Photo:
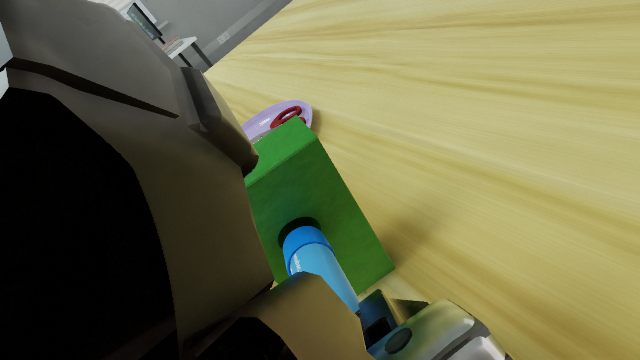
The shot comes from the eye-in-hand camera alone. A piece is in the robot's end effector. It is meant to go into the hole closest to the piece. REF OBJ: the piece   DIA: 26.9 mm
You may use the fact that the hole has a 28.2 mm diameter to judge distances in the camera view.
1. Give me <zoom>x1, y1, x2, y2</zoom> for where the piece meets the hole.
<zoom>240, 210, 350, 320</zoom>
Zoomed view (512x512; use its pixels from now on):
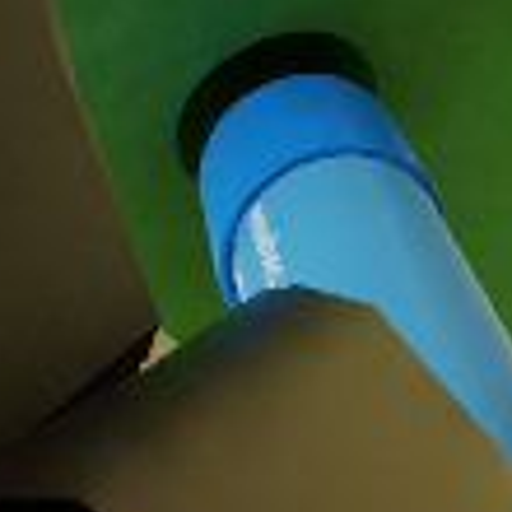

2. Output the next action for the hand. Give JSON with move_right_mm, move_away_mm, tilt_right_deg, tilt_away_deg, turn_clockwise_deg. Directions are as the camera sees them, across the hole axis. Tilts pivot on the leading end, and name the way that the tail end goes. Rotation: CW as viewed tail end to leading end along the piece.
{"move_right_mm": 0.3, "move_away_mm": -2.5, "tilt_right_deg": 2, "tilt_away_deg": 18, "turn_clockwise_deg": 0}
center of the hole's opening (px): (278, 116)
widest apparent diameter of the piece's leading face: 207 px
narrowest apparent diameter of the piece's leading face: 176 px
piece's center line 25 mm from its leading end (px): (342, 271)
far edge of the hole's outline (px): (309, 180)
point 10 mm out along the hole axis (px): (303, 168)
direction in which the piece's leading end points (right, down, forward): [-0.24, -0.25, 0.94]
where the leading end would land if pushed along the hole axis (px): (282, 129)
